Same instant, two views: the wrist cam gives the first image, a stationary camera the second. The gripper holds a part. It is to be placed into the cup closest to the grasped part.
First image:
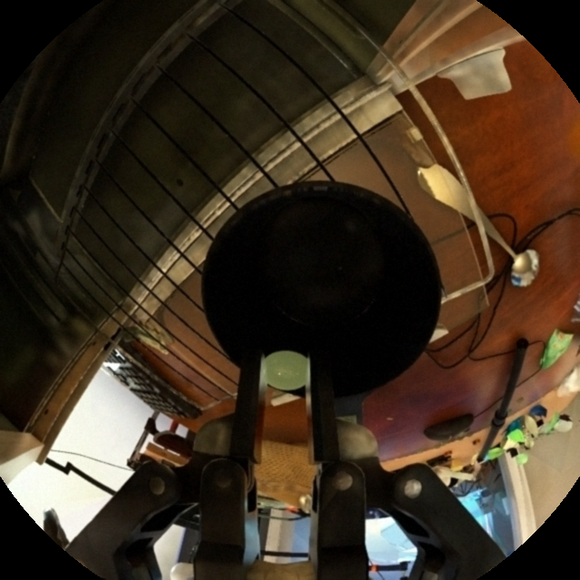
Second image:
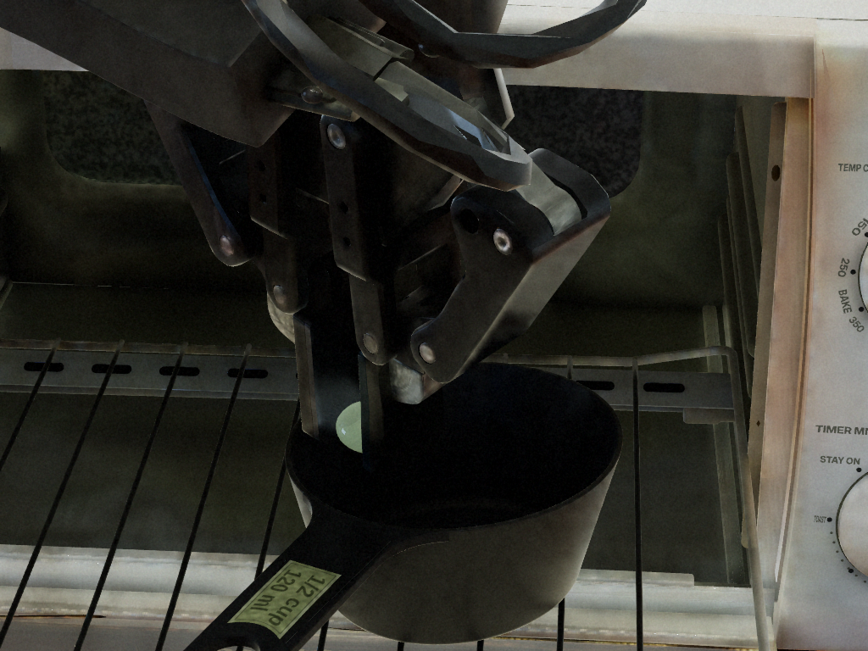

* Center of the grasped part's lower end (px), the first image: (286,363)
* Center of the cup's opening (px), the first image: (323,328)
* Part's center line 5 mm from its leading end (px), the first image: (286,373)
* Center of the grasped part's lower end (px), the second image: (372,440)
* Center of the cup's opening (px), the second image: (455,441)
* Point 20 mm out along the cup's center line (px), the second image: (456,370)
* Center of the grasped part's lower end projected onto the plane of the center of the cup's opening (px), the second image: (372,448)
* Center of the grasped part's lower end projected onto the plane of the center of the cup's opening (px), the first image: (287,358)

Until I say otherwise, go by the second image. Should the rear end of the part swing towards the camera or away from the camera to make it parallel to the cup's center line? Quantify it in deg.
Away, 2.7°

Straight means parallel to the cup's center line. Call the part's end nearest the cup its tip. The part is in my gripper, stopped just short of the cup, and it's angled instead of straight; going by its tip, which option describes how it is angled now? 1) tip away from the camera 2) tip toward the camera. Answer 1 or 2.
1

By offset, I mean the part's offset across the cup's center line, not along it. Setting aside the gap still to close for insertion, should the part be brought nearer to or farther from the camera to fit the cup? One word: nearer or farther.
farther

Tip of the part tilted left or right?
Left

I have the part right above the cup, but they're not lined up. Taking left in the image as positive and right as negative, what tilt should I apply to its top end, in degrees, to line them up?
4.4°

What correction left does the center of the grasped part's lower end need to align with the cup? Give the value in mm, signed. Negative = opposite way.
-20.9
